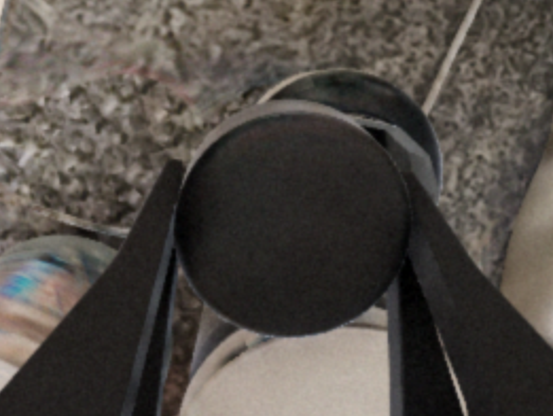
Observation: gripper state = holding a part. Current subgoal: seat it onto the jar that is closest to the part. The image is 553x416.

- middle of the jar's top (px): [361, 201]
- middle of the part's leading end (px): [287, 204]
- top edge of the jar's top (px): [362, 119]
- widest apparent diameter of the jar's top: 161 px
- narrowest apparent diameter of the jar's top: 152 px
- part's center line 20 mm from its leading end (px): [296, 233]
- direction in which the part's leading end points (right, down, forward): [0.00, -0.07, 1.00]
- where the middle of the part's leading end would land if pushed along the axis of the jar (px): [282, 189]
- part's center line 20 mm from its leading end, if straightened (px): [294, 224]

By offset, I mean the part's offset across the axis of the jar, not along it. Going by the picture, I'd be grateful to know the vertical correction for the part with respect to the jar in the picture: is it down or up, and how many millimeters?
Down, 3.2 mm

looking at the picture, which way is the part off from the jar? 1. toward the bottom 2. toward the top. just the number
2

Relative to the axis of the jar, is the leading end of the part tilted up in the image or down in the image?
up
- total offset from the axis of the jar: 20.2 mm
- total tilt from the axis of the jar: 5°
